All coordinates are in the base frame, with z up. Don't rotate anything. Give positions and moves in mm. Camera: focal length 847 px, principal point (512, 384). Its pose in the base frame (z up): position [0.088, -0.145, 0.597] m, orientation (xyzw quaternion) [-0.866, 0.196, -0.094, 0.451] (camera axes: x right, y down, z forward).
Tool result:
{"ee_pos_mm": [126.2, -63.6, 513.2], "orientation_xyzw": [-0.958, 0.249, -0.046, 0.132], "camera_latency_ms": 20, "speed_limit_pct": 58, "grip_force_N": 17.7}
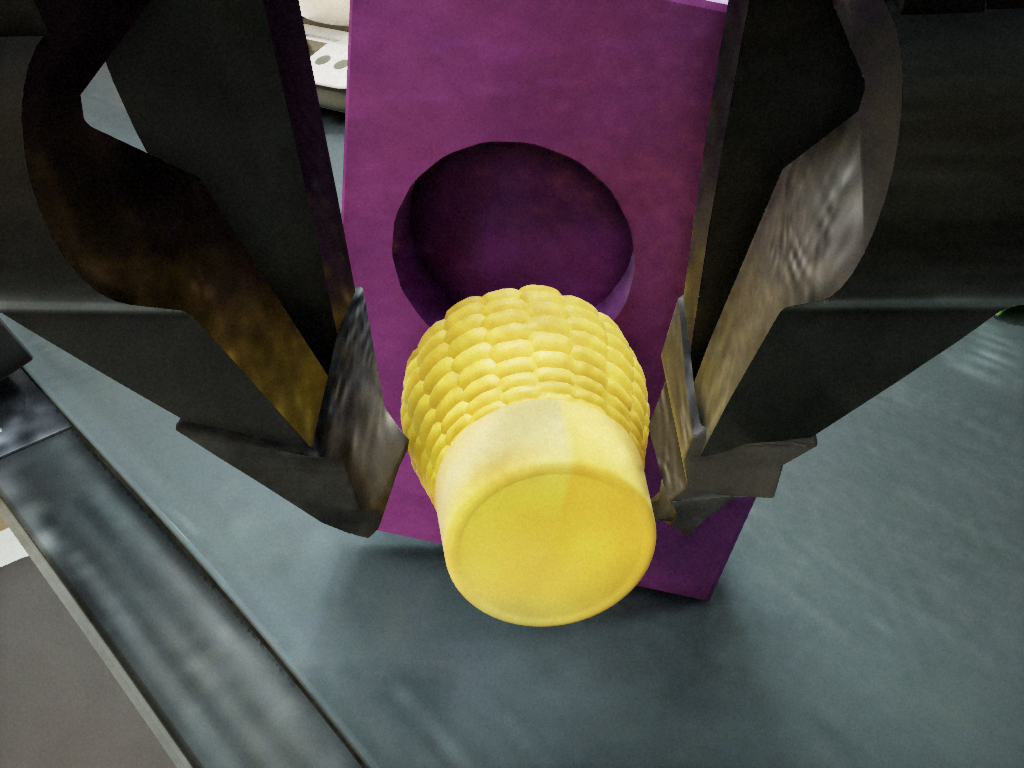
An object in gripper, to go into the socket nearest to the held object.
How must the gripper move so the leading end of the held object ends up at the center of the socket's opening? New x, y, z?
[132.4, -47.5, 527.9]
